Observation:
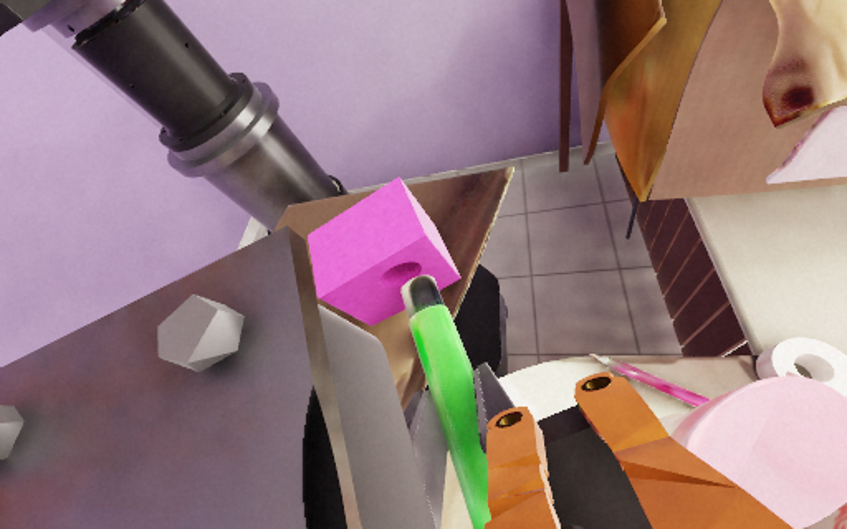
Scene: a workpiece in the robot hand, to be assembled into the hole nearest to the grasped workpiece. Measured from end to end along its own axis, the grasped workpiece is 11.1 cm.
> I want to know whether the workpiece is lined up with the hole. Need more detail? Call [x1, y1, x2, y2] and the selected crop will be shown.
[300, 190, 520, 410]
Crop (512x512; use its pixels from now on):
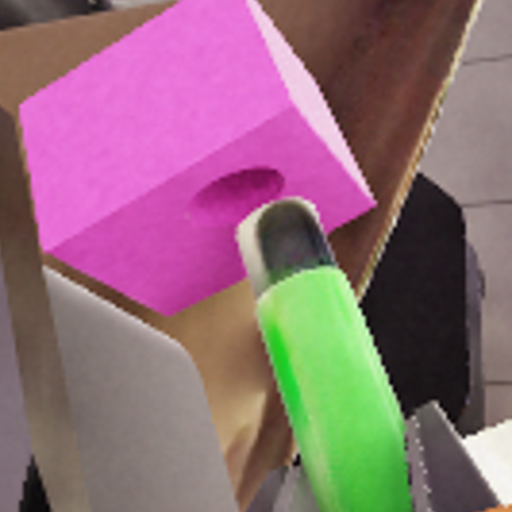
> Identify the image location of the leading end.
x=272, y=216
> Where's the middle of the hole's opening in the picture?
x=235, y=198
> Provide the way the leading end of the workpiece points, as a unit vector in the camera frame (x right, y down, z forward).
[-0.29, -0.75, 0.59]
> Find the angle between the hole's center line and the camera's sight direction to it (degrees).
55
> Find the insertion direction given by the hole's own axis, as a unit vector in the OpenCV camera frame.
[-0.32, -0.75, 0.58]
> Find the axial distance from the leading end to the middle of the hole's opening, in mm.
8.3
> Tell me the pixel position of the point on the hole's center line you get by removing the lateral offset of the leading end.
x=245, y=226
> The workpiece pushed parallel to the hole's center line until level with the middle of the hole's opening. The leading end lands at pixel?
x=261, y=188
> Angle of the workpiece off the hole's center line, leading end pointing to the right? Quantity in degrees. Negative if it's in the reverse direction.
1
